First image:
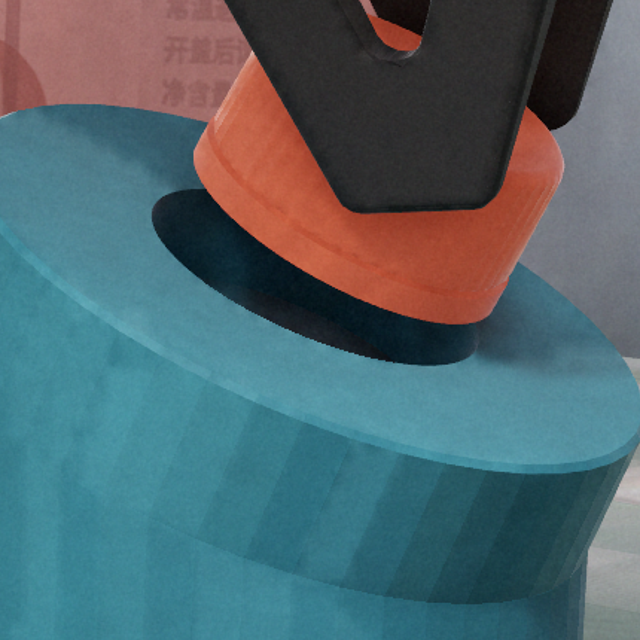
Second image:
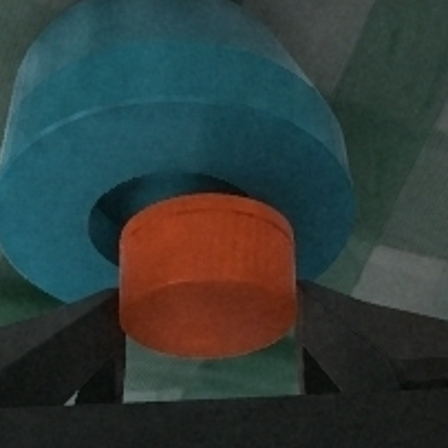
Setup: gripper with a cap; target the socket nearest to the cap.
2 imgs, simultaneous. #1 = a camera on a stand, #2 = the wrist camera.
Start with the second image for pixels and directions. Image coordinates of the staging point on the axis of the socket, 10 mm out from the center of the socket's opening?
(175, 273)
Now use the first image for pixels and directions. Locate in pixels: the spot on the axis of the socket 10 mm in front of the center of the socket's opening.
(356, 185)
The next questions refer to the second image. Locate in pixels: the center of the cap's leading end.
(207, 242)
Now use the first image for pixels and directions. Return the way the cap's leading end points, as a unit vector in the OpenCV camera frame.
[-0.49, 0.82, 0.30]
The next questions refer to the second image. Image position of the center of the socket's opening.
(175, 229)
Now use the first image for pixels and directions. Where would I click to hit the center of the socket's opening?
(317, 275)
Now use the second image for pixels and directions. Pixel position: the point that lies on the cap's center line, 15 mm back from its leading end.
(208, 315)
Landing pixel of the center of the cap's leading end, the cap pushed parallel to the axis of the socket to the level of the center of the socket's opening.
(207, 227)
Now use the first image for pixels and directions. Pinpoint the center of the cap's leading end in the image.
(346, 226)
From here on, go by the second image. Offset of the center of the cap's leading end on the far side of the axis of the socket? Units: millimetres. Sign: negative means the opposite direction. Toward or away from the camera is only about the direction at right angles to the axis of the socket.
-0.5
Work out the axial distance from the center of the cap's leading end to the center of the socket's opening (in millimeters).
3.7 mm
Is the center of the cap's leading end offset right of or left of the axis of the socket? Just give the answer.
right
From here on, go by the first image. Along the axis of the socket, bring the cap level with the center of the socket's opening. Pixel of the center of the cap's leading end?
(331, 259)
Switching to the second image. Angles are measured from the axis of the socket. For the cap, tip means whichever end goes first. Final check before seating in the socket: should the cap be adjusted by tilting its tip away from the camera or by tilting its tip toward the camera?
It should be adjusted by tilting its tip 5° away from the camera.
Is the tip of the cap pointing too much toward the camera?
Yes
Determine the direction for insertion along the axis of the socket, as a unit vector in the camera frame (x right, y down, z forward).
[-0.05, -0.70, 0.71]
